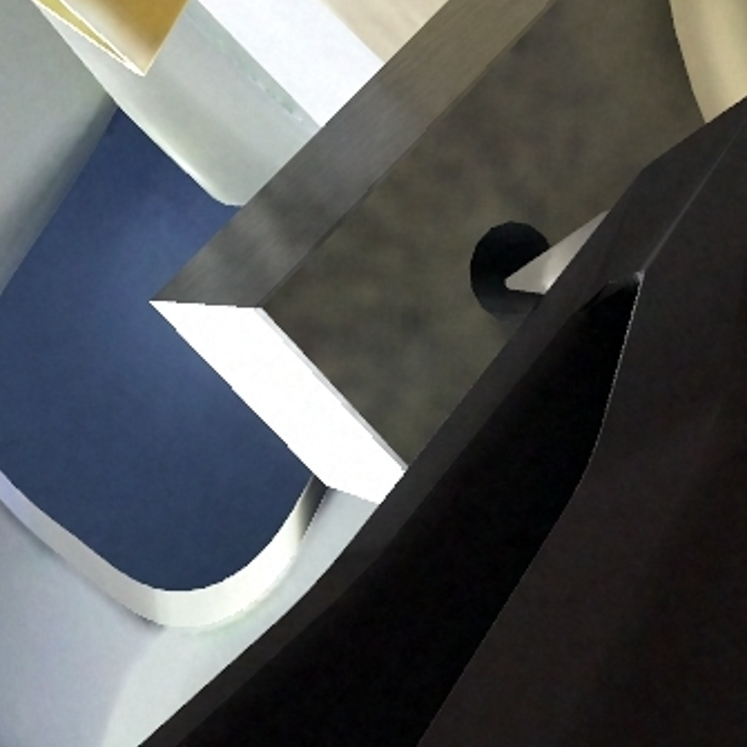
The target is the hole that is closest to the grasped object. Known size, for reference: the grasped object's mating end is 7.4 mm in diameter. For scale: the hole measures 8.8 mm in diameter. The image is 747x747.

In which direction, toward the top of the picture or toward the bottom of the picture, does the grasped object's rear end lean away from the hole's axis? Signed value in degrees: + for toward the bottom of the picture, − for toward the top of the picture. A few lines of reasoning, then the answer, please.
Leading end at (510, 282)
10 mm back along its center line: (565, 270)
If it were straight, that would be at (575, 284)
The difference has a component of 13.9 px toward the top of the picture
At about 12.89 px/mm, that's 13.9 / 12.89 = 1.1 mm
Its rear end leans asin(1.1 / 10) = 6° that way, so its leading end points toward the bottom of the picture
Answer: -6
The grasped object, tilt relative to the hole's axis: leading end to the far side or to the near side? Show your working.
Leading end at (510, 282)
10 mm back along its center line: (565, 270)
If it were straight, that would be at (575, 284)
The difference has a component of 8.8 px to the near side
At about 10.96 px/mm, that's 8.8 / 10.96 = 0.8 mm
Its rear end leans asin(0.8 / 10) = 5° that way, so its leading end points to the far side
Answer: far side
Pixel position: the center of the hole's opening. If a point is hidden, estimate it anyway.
(513, 272)
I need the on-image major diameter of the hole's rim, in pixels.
100 px
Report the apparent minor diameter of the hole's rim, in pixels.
86 px
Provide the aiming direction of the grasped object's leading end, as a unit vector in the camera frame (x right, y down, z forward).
[-0.36, 0.06, 0.93]
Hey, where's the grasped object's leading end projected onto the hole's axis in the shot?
(531, 272)
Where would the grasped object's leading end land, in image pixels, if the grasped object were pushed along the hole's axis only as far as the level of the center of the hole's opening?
(493, 282)
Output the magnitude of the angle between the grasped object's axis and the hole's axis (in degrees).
8°
